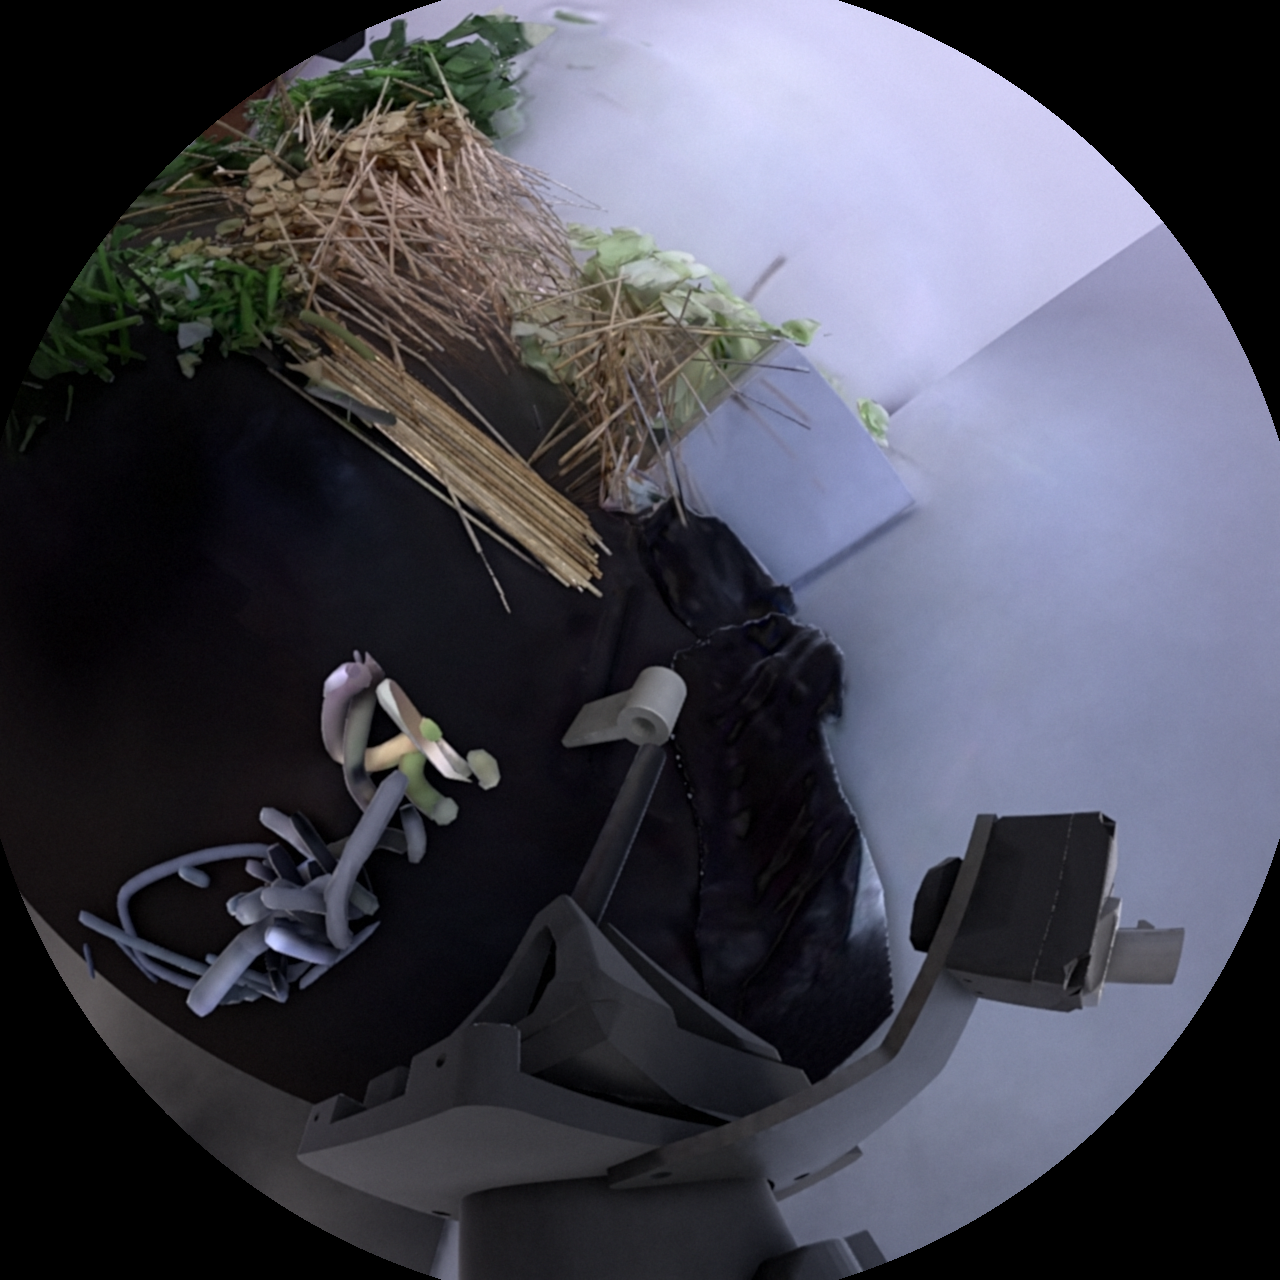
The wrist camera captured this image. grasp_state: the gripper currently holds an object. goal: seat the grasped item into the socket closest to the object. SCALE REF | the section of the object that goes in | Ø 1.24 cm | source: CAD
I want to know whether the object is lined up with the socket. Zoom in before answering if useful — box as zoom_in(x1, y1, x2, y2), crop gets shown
zoom_in(600, 680, 750, 830)
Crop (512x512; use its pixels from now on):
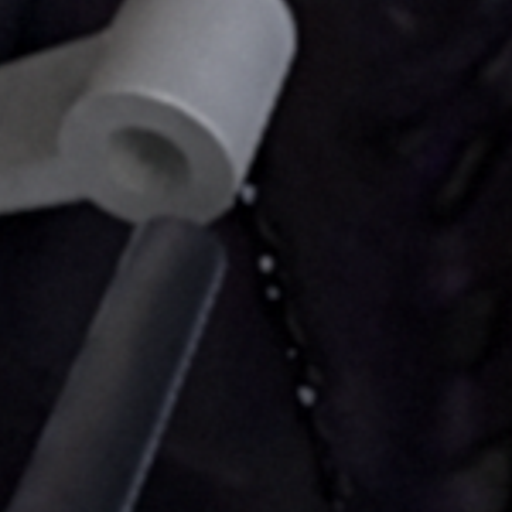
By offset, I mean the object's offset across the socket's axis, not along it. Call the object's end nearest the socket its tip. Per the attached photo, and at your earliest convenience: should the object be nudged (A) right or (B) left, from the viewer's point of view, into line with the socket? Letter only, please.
B
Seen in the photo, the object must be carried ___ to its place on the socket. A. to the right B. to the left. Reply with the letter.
B
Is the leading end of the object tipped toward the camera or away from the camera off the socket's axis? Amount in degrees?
0°
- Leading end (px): (180,248)
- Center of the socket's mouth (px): (145,162)
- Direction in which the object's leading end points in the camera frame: [0.31, -0.54, 0.78]
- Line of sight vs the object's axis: 50°
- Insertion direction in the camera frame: [0.32, -0.54, 0.78]
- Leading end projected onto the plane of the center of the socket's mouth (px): (205,188)
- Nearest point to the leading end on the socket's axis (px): (117,221)
